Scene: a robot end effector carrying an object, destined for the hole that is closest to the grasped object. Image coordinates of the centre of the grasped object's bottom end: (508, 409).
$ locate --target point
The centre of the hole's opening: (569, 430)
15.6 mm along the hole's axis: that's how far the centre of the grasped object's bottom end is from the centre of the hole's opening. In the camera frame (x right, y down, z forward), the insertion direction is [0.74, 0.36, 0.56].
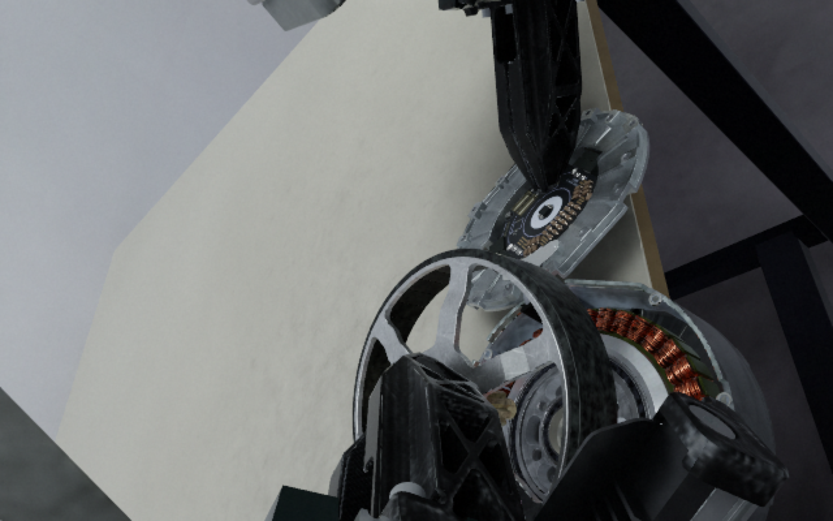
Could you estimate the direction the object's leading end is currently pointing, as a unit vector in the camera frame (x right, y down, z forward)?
[0.76, 0.18, 0.63]
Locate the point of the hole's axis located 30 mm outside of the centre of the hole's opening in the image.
(501, 406)
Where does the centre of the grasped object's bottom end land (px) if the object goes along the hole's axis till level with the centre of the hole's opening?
(542, 420)
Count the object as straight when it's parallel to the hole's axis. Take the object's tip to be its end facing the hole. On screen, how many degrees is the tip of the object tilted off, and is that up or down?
11°, up
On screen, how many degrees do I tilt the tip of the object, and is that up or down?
11°, down
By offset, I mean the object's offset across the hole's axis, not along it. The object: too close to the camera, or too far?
Too far
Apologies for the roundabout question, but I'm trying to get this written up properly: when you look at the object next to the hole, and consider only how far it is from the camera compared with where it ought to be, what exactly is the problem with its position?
It's too far from the camera
